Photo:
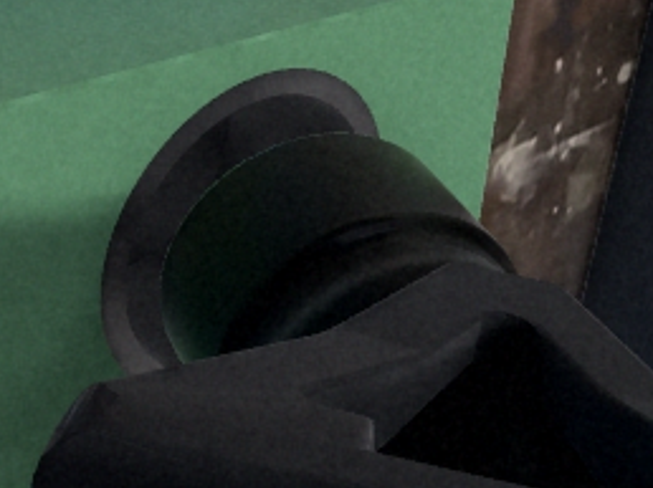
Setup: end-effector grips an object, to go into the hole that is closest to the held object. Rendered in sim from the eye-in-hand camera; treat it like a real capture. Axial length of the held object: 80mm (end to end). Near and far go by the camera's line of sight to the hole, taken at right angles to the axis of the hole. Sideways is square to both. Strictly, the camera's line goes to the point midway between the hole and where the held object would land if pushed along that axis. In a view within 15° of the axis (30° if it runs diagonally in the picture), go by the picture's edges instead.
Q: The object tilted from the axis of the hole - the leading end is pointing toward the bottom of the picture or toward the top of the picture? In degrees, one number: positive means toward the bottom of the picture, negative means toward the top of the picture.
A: -14
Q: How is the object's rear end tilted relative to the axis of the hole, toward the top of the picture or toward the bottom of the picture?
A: Down
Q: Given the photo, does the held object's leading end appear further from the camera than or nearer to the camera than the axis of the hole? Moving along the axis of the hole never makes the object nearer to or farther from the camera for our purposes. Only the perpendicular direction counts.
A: Nearer
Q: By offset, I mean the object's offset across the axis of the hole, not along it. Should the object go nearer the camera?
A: No
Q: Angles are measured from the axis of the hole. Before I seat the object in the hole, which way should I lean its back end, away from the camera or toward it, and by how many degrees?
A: Away from the camera, by 15 degrees.
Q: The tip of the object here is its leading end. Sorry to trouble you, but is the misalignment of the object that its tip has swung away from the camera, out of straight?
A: Yes
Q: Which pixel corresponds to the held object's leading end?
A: (307, 264)
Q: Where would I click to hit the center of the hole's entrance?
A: (252, 236)
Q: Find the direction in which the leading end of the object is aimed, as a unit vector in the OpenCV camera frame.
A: [-0.40, -0.44, 0.80]
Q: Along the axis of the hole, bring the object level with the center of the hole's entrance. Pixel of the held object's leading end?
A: (242, 222)
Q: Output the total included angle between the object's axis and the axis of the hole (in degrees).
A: 21
